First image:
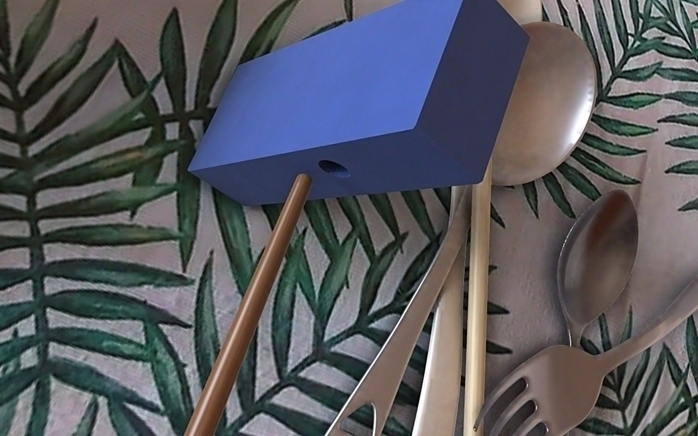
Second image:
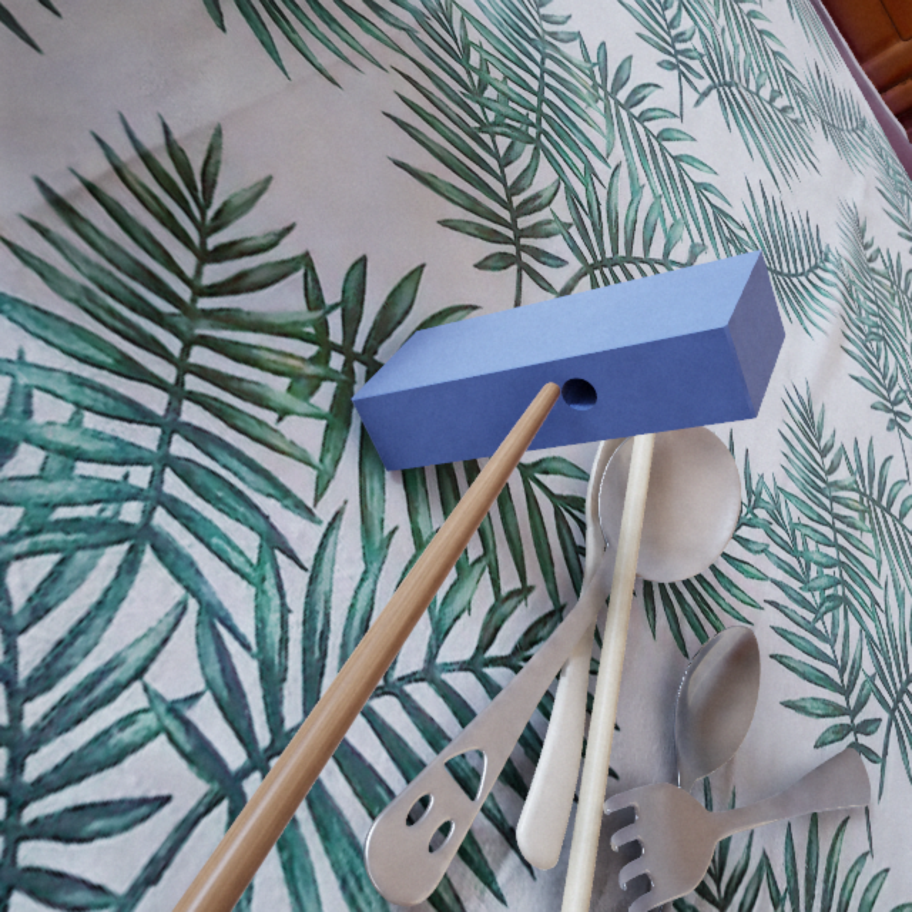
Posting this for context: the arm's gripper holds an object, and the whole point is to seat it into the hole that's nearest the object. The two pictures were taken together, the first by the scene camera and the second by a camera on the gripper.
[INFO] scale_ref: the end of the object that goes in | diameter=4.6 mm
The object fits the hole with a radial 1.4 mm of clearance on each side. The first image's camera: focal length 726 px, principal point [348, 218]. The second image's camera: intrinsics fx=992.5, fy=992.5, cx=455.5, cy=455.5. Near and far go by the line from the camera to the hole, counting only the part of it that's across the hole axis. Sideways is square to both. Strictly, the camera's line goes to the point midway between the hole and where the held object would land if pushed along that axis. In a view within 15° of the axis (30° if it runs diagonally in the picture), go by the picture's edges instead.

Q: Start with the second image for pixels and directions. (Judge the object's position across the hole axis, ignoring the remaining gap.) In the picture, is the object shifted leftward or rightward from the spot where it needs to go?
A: It's shifted leftward.
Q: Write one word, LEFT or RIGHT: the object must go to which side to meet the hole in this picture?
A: RIGHT
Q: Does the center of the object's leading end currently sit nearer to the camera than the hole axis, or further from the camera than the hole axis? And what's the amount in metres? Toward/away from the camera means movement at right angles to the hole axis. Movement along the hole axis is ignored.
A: nearer, 0.0006 m
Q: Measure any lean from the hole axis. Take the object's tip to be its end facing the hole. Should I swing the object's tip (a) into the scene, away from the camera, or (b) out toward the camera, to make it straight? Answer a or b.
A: a
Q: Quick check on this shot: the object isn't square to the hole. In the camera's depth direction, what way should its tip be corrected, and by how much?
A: Away from the camera, 2°
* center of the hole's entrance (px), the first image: [334, 169]
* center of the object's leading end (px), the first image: [306, 175]
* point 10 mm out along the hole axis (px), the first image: [317, 209]
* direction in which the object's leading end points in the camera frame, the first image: [0.34, -0.89, 0.30]
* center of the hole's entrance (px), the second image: [579, 394]
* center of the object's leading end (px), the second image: [553, 388]
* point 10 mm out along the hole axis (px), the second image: [562, 420]
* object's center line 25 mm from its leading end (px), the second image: [505, 459]
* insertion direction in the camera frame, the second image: [0.40, -0.54, 0.74]
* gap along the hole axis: 0.0039 m
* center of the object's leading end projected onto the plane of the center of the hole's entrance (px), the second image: [559, 378]
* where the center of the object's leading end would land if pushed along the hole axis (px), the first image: [313, 160]
